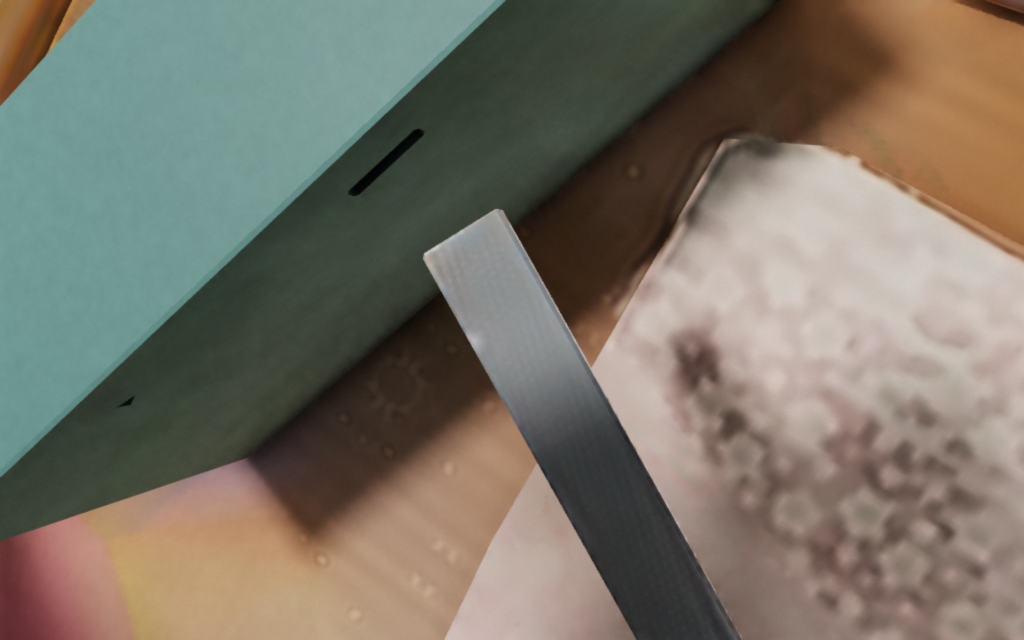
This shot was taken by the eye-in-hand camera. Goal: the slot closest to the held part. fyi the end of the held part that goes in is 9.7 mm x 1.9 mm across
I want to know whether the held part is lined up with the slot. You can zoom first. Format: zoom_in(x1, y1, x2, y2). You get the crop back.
zoom_in(190, 0, 780, 590)
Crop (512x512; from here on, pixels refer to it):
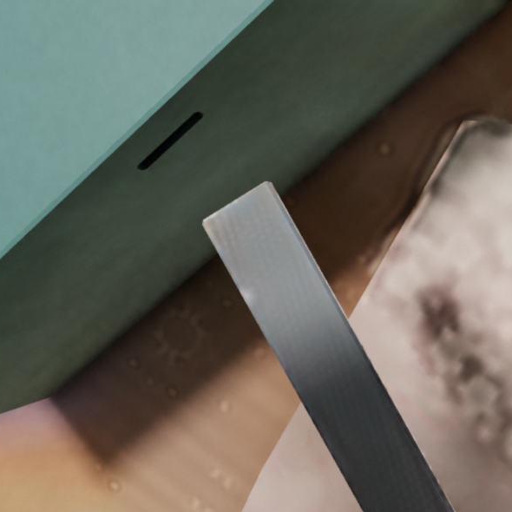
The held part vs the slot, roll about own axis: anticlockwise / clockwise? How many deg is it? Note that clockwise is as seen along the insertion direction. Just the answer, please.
1° clockwise
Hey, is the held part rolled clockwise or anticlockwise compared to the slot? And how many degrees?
1° clockwise
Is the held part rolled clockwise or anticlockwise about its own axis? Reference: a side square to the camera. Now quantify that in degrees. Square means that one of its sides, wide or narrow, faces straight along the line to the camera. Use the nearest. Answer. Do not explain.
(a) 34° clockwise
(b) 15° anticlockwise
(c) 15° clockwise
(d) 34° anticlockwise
b
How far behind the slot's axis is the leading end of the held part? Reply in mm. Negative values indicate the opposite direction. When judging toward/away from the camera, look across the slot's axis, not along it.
-3.4
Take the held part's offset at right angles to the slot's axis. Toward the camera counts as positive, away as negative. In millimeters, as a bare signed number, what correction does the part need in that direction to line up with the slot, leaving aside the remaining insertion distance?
-3.4
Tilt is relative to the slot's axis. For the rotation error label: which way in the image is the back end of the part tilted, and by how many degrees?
Left, 8°
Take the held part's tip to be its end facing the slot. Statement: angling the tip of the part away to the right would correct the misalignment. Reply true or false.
false
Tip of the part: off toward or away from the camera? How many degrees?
Toward, 8°
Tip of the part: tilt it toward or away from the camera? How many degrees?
Away, 8°
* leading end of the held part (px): (234, 200)
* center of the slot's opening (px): (170, 141)
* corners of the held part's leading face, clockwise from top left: (198, 221), (267, 179), (271, 179), (203, 220)
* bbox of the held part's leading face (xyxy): [198, 179, 271, 221]
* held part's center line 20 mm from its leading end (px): (318, 349)
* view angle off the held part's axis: 84°
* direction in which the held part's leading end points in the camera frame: [-0.49, -0.87, 0.00]
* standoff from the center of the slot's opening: 11.7 mm
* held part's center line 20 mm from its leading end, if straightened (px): (339, 336)
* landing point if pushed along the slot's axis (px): (176, 124)
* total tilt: 11°
